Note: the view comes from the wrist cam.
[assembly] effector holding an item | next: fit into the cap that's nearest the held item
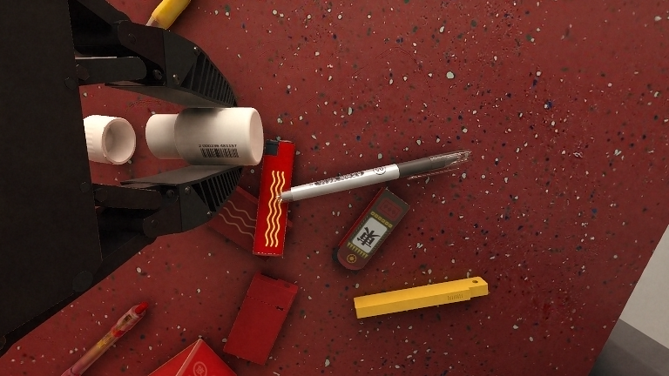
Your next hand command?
Swing the item's back end 7° toward the bottom of the picture, pivoting on its leading end. Move the item 5.9 mm toward the bottom of the picture and 16.1 mm further from the camera. Then guide it straight in.
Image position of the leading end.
[160, 137]
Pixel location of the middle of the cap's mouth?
[120, 141]
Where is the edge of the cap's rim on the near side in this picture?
[103, 139]
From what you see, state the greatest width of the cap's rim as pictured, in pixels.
41
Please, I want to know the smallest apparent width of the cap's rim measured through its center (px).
30
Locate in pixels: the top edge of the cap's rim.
[121, 120]
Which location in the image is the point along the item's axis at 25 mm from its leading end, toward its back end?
[202, 137]
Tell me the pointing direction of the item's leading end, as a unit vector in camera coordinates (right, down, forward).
[-1.00, 0.00, -0.01]
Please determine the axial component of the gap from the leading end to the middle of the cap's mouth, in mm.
34.7
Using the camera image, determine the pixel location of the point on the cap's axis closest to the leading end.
[174, 148]
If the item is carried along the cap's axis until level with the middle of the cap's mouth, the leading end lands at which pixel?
[100, 129]
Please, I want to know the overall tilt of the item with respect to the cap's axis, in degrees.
7
